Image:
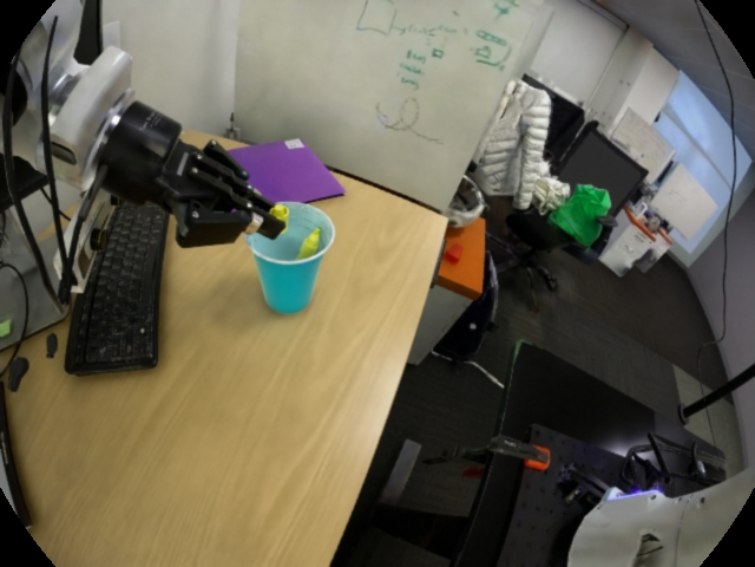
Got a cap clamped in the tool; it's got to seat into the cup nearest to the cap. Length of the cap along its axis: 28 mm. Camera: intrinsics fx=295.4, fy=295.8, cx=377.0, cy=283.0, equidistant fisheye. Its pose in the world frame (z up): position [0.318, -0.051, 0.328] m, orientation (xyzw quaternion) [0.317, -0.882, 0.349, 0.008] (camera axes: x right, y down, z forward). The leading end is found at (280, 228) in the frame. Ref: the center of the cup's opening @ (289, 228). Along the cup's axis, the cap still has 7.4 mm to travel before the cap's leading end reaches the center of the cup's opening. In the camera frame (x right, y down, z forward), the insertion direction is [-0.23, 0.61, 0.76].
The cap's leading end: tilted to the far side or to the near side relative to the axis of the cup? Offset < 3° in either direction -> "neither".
neither
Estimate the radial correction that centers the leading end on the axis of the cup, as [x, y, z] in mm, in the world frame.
[0.1, -13.1, 0.0]
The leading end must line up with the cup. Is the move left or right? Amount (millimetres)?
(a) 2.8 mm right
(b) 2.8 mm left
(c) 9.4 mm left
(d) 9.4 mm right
d
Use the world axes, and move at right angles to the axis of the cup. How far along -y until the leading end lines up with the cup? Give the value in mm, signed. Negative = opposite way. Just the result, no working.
+13.1
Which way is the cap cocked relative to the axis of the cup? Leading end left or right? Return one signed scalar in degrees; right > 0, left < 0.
+3
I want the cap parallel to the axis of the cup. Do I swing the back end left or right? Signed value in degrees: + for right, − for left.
+3
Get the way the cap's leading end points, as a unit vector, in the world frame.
[-0.04, -0.04, -1.00]
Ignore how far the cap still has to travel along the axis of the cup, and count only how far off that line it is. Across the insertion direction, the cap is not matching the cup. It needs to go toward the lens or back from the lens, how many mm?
Back from the lens, 9.1 mm.
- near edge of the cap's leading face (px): (280, 233)
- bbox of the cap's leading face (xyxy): [273, 224, 287, 233]
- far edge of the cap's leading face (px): (280, 224)
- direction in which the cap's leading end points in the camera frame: [-0.18, 0.61, 0.77]
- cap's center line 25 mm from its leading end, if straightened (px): (280, 209)
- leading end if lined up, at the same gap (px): (289, 223)
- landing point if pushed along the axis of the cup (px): (280, 234)
